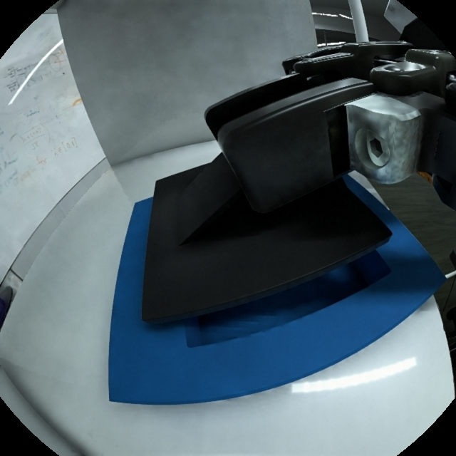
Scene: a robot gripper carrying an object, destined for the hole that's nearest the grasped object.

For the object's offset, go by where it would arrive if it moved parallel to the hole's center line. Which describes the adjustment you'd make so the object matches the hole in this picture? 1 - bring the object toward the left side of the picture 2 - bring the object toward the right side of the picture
2
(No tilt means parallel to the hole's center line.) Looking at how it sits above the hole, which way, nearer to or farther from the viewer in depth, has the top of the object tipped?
Toward the viewer
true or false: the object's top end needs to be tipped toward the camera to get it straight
false
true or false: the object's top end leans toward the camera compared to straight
true
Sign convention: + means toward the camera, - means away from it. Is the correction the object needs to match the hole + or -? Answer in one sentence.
The correction is +.
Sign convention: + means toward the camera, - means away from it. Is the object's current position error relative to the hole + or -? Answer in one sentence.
The error is -.
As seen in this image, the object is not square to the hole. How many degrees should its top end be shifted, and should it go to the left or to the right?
2 degrees, to the right
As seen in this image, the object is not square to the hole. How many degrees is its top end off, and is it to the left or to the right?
2 degrees, to the left
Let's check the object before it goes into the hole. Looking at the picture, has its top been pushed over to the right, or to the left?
Left
